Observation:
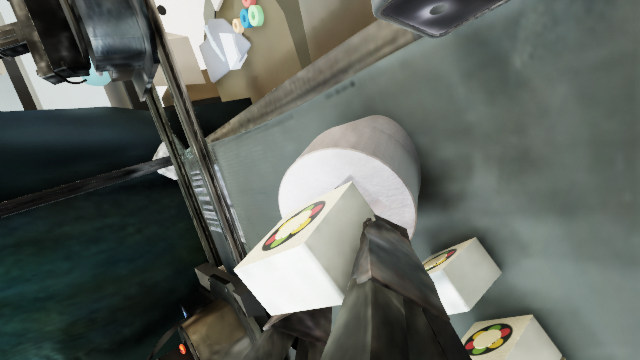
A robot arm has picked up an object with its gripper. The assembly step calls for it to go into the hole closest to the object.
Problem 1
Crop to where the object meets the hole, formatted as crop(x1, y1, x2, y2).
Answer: crop(160, 10, 500, 350)
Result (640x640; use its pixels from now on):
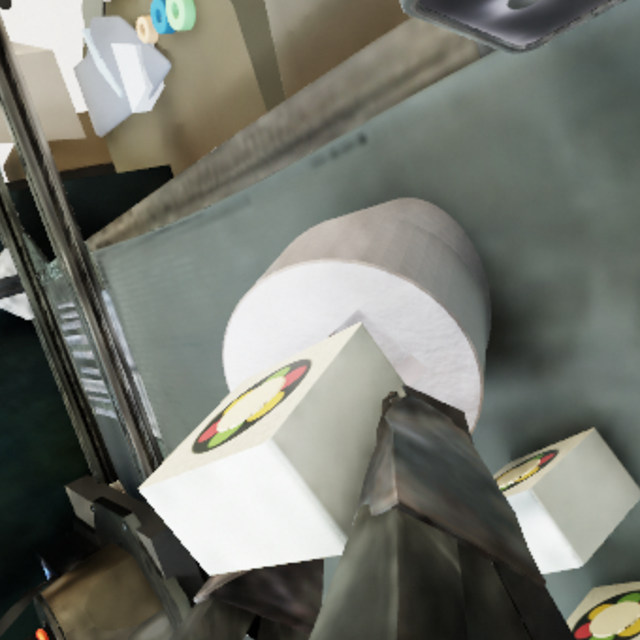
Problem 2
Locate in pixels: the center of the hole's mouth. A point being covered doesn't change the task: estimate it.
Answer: (344, 383)
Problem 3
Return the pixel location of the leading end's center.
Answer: (326, 392)
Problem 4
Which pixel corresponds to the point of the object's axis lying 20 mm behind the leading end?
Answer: (281, 452)
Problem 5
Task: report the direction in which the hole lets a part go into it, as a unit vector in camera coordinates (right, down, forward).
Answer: [0.29, -0.46, 0.84]
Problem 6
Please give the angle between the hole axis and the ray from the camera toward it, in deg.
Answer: 36
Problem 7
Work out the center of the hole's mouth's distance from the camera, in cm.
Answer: 16.5 cm
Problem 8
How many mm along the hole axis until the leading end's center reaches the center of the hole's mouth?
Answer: 33 mm
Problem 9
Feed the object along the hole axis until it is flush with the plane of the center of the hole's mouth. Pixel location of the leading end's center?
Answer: (358, 321)
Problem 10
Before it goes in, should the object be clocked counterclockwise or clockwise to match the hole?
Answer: counterclockwise
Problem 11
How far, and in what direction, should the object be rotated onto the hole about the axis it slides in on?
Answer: 13 degrees counterclockwise
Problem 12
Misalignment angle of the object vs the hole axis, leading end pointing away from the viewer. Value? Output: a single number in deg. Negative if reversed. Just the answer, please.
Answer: -6
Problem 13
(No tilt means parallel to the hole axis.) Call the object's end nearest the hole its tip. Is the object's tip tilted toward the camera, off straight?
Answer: Yes.
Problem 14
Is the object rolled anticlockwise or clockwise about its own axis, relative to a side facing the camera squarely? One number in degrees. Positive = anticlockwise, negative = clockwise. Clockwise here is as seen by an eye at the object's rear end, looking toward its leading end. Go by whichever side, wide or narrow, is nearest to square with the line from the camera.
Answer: -23
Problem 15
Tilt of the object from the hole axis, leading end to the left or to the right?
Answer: right
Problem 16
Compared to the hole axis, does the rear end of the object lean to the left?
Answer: yes
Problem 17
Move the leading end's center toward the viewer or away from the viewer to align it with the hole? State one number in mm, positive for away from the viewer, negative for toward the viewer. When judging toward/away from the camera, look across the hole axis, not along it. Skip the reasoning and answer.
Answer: 20
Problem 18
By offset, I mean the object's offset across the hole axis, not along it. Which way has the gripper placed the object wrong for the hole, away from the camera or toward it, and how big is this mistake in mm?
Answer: Toward the camera, 20 mm.
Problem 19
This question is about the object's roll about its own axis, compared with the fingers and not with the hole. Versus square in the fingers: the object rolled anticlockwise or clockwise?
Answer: clockwise
